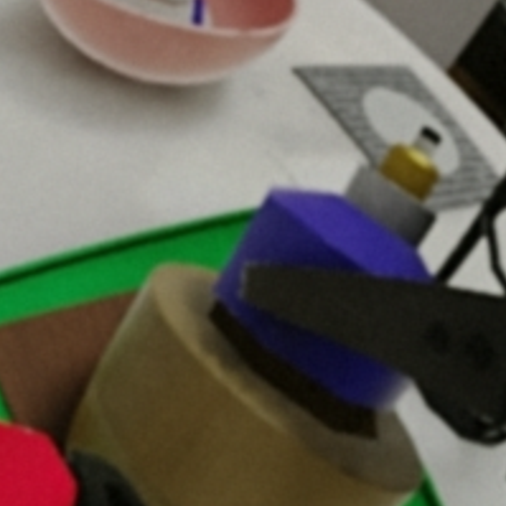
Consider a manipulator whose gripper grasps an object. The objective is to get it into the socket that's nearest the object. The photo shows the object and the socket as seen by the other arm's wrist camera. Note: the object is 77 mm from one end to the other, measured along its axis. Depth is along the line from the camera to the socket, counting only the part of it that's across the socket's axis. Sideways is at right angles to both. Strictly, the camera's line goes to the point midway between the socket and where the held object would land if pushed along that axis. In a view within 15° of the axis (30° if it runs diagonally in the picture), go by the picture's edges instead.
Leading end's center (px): (305, 337)
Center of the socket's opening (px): (297, 363)
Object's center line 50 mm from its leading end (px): (389, 204)
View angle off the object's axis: 75°
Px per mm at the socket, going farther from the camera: 0.9
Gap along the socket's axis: 11 mm
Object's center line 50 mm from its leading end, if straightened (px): (394, 208)
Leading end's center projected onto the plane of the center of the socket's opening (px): (286, 363)

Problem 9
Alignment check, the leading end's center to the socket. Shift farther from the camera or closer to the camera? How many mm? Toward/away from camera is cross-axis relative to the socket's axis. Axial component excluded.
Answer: Unclear from this view: somewhere between 2 mm farther and 15 mm farther. I'd look again from closer, or from another side.

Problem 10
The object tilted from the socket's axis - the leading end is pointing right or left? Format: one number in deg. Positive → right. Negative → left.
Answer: 2

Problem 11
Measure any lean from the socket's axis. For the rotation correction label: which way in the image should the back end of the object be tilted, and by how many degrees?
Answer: Right, 2°
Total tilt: 2°
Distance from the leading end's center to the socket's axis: 8 mm
